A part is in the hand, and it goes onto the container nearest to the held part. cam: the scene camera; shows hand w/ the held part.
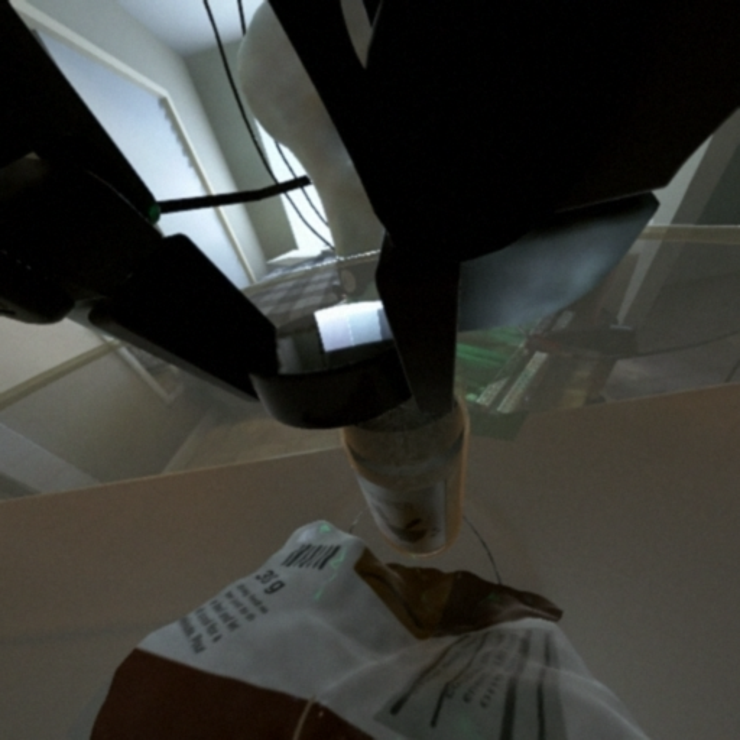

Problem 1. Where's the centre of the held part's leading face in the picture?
x=346, y=370

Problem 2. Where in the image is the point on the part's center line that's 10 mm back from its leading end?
x=337, y=337

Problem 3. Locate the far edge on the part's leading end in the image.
x=344, y=340

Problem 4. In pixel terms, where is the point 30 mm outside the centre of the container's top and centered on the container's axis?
x=386, y=331

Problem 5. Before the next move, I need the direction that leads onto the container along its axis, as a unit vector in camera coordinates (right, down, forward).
[0.20, 0.80, 0.57]

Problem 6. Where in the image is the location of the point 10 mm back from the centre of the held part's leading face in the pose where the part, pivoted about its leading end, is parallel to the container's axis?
x=336, y=338

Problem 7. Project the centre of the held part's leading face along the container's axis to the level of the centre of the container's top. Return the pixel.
x=363, y=422

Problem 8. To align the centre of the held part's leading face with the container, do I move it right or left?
Right

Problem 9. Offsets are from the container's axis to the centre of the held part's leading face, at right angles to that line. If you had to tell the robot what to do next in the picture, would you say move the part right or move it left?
I'd say move it right.

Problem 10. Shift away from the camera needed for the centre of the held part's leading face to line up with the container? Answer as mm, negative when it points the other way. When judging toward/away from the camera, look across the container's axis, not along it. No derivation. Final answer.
1.0

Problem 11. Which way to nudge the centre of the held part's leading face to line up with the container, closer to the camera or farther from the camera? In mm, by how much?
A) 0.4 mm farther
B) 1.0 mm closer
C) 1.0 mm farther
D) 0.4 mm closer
C

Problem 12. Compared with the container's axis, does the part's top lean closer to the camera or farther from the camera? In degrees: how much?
Farther, 5°

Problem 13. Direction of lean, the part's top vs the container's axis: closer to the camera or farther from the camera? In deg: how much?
Farther, 5°

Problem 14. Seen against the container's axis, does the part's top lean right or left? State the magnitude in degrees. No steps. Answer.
Right, 1°

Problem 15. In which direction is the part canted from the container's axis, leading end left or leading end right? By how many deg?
Left, 1°
